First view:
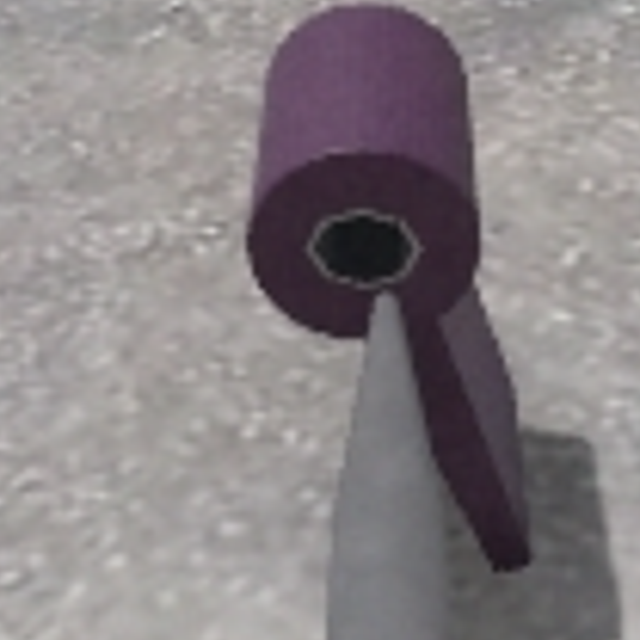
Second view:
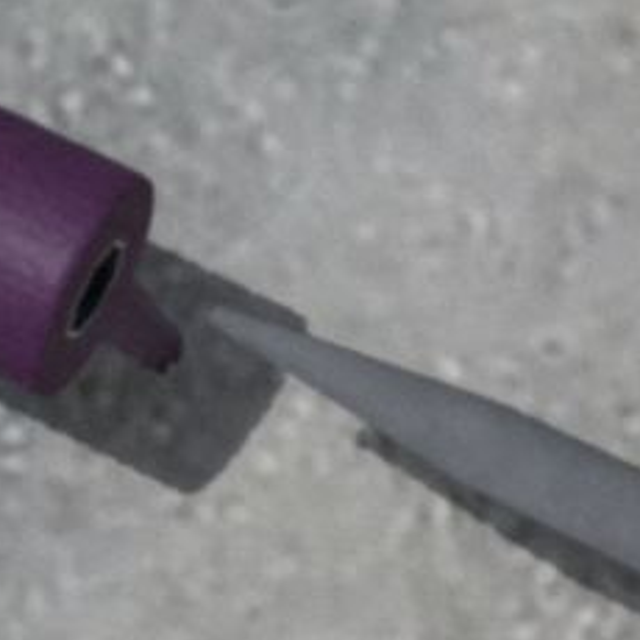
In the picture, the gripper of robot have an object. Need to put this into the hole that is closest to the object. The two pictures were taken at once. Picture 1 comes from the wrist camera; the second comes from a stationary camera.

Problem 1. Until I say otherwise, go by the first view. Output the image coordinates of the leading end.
[386, 302]
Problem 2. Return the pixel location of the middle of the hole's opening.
[364, 249]
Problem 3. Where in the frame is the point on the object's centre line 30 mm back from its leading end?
[387, 566]
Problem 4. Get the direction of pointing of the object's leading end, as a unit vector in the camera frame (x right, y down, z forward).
[0.00, -0.52, 0.86]
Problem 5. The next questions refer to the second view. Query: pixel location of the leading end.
[214, 313]
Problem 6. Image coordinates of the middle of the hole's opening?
[96, 288]
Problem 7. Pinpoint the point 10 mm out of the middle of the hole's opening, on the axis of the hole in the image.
[200, 339]
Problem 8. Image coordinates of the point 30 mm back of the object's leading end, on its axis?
[536, 470]
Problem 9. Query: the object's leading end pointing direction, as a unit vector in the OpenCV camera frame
[-0.88, -0.44, 0.18]
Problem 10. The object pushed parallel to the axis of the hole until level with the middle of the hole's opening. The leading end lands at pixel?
[107, 261]
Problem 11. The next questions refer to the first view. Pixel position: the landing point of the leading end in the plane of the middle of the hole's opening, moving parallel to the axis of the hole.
[386, 232]
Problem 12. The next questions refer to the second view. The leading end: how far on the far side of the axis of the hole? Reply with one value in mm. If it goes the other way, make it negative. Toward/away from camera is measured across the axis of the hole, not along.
-1
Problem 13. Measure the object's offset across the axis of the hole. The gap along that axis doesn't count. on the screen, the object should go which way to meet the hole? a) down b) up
a
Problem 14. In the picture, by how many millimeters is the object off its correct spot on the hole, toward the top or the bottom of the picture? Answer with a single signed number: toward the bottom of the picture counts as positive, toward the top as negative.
-2 mm
